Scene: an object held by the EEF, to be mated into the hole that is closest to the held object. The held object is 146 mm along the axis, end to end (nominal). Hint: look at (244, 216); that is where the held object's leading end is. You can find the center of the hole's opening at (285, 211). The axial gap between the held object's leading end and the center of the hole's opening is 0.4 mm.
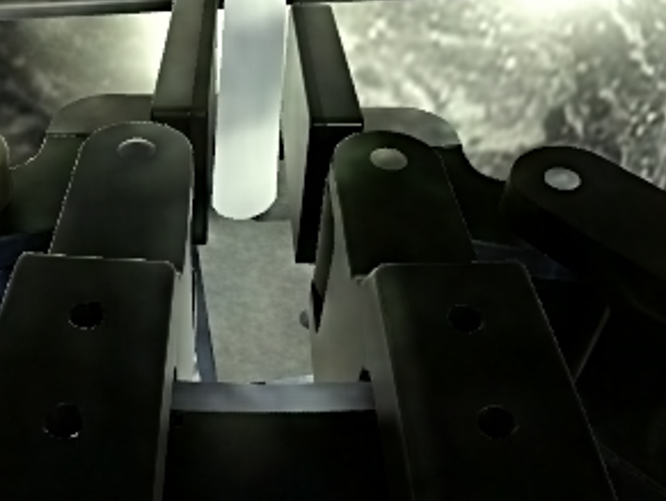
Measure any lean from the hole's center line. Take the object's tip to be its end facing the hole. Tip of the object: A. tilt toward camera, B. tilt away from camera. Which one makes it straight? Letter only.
A

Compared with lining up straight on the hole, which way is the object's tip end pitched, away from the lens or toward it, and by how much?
Away from the lens, 5°

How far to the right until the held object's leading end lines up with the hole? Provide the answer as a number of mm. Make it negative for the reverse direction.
8.5

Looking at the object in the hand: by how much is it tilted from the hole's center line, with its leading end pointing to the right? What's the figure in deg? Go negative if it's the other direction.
1

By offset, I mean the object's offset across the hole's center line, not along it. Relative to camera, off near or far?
Near

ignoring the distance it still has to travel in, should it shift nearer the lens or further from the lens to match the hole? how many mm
further from the lens, 2.2 mm

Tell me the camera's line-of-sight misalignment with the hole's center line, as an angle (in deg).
38

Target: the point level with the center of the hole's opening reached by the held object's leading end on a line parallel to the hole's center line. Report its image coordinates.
(244, 217)

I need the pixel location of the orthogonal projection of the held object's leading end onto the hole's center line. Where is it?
(285, 210)
